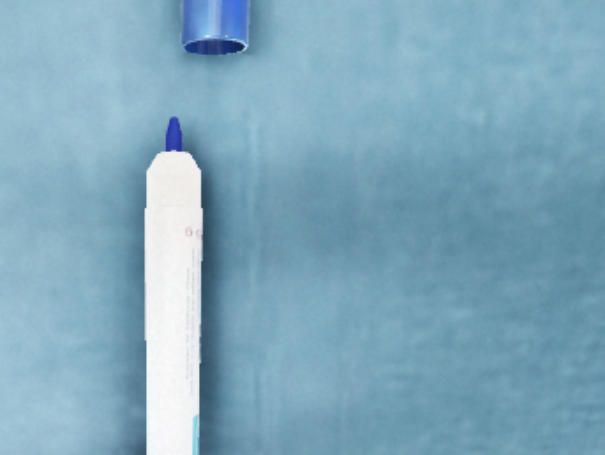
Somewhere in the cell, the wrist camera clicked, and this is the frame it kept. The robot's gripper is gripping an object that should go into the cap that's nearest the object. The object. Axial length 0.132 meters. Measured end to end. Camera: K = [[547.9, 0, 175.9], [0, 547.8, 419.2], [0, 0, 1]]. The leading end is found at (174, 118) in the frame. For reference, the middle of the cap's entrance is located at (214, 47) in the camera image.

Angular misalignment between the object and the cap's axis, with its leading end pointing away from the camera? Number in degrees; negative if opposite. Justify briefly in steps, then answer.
Leading end at (174, 118)
50 mm back along its center line: (173, 330)
If it were straight, that would be at (174, 327)
The difference has a component of 5.3 px nearer to the camera
At about 0.84 px/mm, that's 5.3 / 0.84 = 6.3 mm
Its tail end leans asin(6.3 / 50) = 7° that way, so its leading end points further from the camera
So: 7

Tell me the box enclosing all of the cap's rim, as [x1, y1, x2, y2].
[183, 39, 245, 54]

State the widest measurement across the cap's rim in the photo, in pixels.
61

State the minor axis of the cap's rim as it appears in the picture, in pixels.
16

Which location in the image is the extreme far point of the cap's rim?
(213, 55)

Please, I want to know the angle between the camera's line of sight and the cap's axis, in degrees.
78

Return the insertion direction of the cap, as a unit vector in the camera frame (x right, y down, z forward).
[0.00, -0.93, -0.37]

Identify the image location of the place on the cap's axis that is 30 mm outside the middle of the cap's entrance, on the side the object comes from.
(210, 192)

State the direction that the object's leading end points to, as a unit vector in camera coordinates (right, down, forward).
[0.01, -0.97, -0.25]

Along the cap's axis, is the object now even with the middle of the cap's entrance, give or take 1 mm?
no

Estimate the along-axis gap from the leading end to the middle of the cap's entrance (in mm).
13.8

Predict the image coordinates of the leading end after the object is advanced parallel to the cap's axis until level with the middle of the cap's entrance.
(174, 49)

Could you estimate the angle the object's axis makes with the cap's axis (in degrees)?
7
